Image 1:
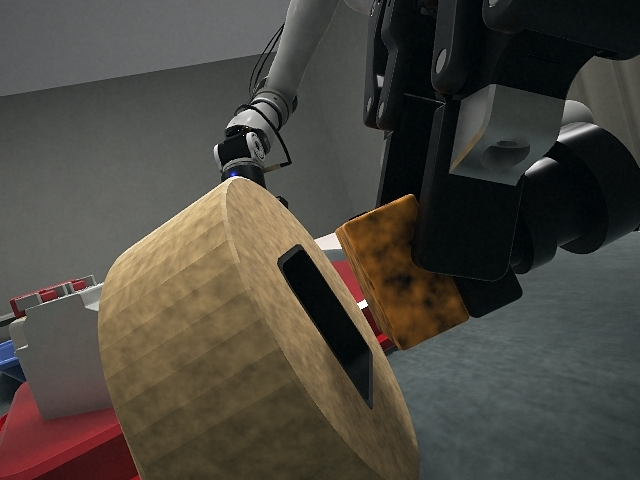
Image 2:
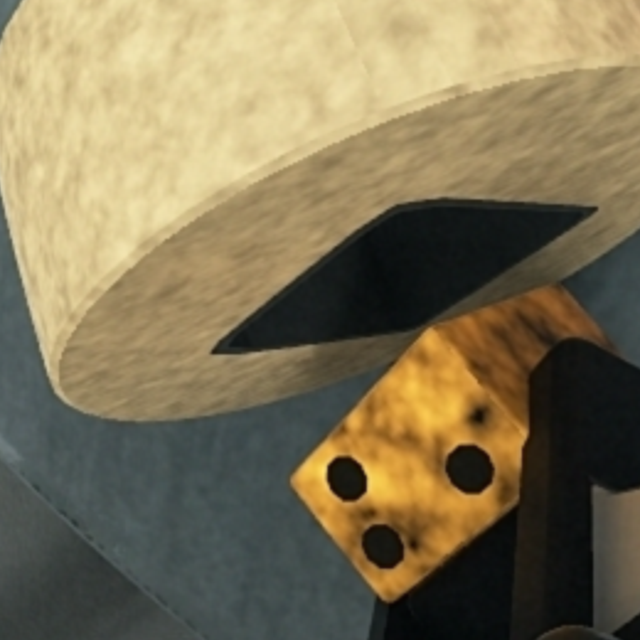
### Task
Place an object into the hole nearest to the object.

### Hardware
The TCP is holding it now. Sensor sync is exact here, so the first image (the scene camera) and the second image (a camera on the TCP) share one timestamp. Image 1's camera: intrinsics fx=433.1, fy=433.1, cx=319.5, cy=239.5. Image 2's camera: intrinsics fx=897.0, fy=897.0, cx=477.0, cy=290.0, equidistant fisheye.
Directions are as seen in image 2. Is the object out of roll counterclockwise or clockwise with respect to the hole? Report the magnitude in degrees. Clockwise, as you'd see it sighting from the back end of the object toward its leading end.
Clockwise, 3 degrees
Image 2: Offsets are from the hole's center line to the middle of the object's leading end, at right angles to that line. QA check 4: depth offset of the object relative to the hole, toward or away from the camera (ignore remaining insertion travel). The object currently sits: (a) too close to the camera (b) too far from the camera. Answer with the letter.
a
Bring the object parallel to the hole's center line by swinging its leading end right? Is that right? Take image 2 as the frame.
Yes
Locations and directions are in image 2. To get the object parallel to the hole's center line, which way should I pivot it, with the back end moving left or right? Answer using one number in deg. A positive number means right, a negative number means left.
-16
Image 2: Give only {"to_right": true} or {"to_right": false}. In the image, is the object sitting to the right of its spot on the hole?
{"to_right": false}
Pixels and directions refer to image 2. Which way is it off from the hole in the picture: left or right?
Left
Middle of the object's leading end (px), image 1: (363, 284)
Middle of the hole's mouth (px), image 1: (331, 314)
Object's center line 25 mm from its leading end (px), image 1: (447, 245)
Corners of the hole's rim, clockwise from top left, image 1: (278, 267), (302, 246), (369, 349), (368, 403)
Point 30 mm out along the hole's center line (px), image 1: (427, 256)
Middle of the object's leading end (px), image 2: (429, 374)
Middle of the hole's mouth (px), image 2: (409, 279)
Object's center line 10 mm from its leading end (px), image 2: (483, 438)
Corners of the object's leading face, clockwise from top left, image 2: (429, 322), (559, 278), (429, 408), (282, 481)
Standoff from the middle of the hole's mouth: 12.1 mm
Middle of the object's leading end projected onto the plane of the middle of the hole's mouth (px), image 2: (390, 284)
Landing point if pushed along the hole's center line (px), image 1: (325, 307)
